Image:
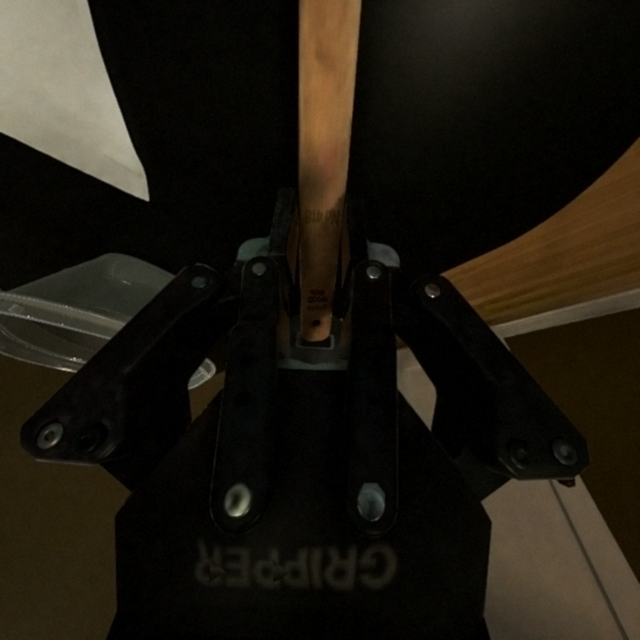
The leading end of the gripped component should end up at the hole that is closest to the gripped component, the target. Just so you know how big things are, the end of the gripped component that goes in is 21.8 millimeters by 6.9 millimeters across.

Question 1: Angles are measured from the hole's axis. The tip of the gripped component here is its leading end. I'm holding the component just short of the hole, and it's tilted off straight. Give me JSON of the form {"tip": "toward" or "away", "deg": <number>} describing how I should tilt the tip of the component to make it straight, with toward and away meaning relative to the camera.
{"tip": "away", "deg": 11.8}
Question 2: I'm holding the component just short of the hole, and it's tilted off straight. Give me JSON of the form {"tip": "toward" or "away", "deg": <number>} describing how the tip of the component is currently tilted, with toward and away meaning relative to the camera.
{"tip": "toward", "deg": 11.8}
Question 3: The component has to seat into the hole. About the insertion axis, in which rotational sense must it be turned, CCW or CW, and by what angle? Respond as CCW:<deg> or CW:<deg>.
CW:11.8
